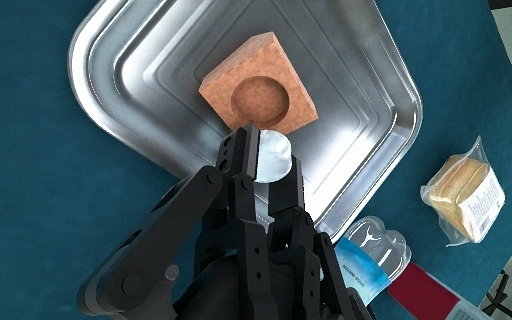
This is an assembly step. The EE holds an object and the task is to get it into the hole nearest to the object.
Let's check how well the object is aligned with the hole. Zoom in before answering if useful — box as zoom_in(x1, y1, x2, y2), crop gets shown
zoom_in(200, 50, 400, 250)
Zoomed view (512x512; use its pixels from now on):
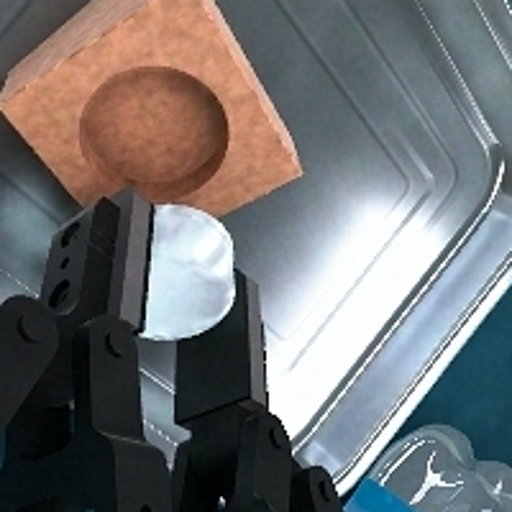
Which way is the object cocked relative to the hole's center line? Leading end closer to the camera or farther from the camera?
closer
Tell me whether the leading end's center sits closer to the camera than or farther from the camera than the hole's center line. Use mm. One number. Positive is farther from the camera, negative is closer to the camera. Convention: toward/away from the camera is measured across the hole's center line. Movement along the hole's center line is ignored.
23.1
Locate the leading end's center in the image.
(167, 251)
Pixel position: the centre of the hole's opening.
(153, 138)
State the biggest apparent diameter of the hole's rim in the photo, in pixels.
151 px
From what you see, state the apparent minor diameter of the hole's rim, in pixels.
136 px
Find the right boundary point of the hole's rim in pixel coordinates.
(229, 138)
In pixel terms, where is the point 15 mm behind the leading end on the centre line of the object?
(168, 297)
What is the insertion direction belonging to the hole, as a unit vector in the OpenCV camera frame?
[0.02, -0.63, 0.77]
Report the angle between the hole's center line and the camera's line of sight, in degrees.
27 deg
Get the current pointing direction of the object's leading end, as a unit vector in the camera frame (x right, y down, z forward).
[0.00, -0.75, 0.66]
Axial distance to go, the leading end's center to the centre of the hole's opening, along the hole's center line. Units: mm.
14.9 mm
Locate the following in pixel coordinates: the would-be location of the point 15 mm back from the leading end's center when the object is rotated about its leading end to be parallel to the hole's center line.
(167, 290)
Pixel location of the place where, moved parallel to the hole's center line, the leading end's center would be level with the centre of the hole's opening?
(166, 217)
